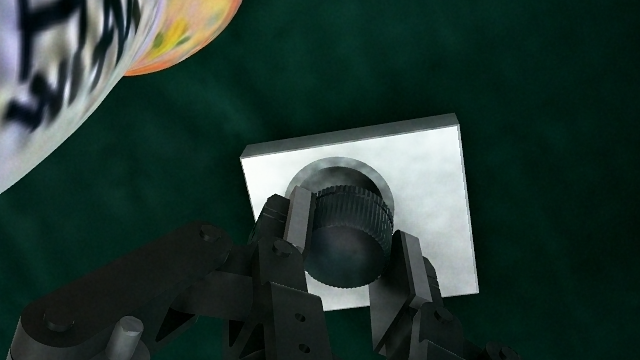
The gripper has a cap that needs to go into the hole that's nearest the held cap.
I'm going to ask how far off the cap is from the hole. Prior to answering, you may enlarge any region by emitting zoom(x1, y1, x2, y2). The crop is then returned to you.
zoom(260, 120, 440, 300)
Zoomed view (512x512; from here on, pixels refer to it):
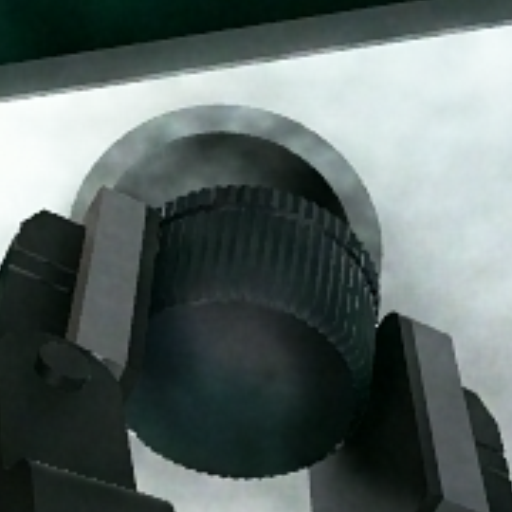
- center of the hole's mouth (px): [223, 253]
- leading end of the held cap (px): [248, 288]
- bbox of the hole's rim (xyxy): [94, 132, 353, 369]
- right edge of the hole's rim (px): [352, 269]
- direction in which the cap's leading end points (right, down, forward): [0.13, -0.60, 0.79]
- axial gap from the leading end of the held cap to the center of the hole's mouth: 9.7 mm
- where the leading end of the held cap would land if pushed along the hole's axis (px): [251, 254]
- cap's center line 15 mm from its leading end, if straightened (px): [242, 347]
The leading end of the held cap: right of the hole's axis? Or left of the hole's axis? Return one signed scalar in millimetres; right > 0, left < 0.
3.3
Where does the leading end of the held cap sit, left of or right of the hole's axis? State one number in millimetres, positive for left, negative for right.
-3.3
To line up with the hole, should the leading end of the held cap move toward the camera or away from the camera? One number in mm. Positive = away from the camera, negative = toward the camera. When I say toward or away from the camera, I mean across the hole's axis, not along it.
0.3
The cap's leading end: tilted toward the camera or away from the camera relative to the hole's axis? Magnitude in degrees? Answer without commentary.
toward, 16°
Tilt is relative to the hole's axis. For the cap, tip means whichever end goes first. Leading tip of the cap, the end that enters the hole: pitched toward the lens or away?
Toward the lens
